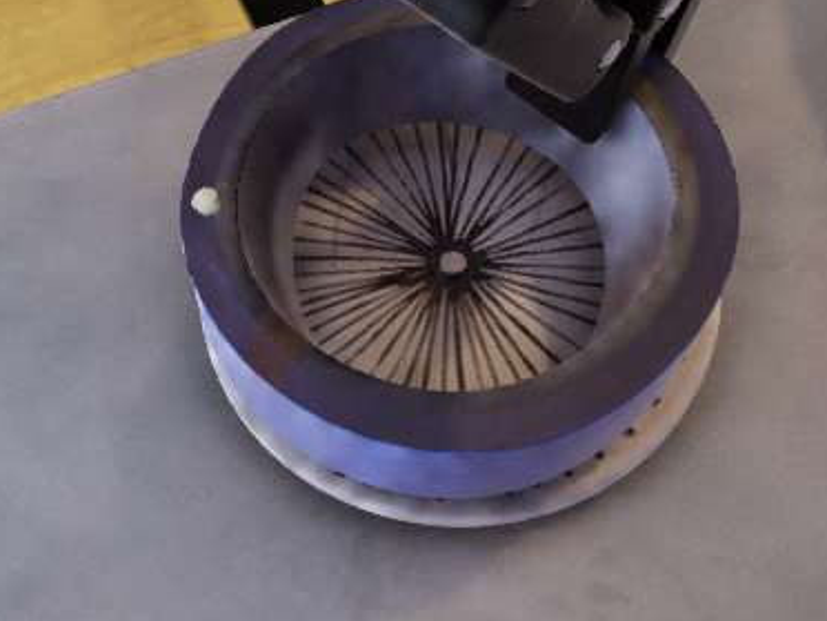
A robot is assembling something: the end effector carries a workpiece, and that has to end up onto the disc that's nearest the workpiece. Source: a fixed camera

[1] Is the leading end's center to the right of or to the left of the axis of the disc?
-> left
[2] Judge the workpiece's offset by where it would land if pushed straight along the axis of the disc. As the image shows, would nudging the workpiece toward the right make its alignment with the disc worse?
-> No
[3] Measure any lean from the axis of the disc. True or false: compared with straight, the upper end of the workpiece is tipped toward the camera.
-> True
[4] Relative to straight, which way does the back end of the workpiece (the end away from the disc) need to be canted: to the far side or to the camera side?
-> Far side
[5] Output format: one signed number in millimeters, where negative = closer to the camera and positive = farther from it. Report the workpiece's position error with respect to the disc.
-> -1.7
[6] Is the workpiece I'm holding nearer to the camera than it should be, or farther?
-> It's nearer than it should be.
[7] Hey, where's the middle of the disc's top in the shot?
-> [449, 263]
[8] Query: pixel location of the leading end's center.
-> [437, 249]
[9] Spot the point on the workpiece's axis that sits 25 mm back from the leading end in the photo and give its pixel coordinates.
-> [439, 182]
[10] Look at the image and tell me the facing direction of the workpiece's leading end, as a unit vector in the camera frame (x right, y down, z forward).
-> [0.13, 0.45, 0.88]
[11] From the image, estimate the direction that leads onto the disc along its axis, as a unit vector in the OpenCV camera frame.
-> [0.14, 0.48, 0.86]
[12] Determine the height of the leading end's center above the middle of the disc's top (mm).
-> 8.4 mm
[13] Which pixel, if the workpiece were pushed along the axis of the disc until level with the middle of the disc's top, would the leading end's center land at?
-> [438, 270]
